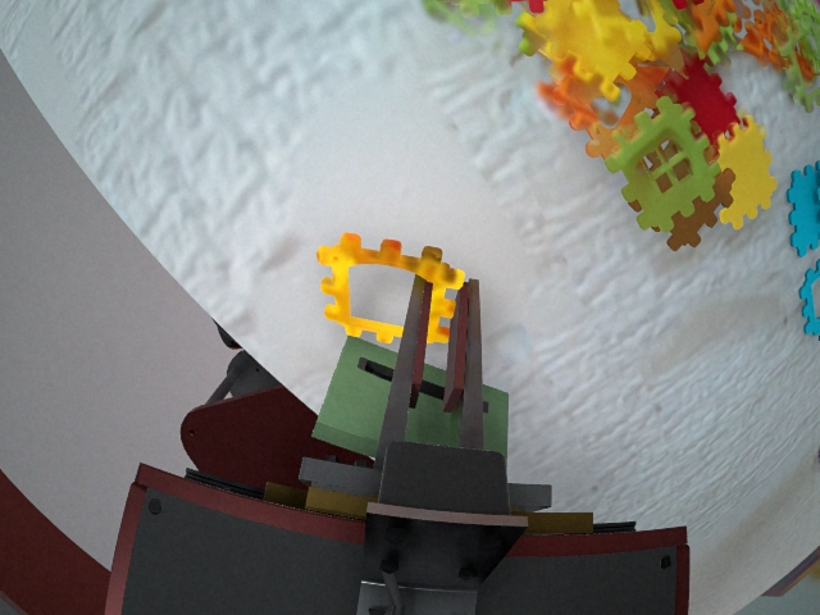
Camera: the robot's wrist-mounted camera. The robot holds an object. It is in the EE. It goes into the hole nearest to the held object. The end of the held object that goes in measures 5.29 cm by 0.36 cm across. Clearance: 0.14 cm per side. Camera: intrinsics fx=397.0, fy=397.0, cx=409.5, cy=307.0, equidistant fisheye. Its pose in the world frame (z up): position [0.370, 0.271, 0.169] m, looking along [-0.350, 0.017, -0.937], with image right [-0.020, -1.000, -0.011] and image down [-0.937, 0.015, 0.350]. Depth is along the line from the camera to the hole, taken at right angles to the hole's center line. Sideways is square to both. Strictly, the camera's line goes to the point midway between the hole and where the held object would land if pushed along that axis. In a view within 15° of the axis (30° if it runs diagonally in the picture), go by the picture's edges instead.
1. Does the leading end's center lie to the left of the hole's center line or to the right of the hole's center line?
Left

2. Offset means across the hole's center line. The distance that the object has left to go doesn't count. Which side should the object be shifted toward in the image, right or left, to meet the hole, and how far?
Right, 25.8 mm

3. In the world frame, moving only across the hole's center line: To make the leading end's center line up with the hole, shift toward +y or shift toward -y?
-y

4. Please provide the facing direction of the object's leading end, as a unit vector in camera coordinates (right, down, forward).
[-0.08, 0.67, 0.73]

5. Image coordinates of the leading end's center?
[385, 340]

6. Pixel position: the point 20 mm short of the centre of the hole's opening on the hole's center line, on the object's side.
[444, 362]

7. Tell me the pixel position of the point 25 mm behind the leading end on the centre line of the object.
[386, 300]

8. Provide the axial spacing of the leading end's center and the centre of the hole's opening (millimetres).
6.5

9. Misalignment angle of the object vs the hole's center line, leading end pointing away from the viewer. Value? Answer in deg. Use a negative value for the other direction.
7.9

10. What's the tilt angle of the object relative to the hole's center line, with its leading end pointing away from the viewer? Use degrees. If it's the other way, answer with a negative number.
7.9

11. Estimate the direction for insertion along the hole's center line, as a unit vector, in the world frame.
[-0.83, 0.37, -0.41]

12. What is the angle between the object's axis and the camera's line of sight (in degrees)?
37.7

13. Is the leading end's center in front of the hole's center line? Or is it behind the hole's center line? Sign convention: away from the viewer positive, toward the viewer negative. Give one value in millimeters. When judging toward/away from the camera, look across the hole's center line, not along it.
4.7

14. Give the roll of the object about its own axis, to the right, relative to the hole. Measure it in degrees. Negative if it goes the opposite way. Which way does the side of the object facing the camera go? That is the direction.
-0.3

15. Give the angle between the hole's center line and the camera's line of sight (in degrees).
38.7

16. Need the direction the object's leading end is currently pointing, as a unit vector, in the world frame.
[-0.89, 0.10, -0.45]

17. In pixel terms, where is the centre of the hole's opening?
[425, 387]

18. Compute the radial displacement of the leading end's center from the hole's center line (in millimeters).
26.3
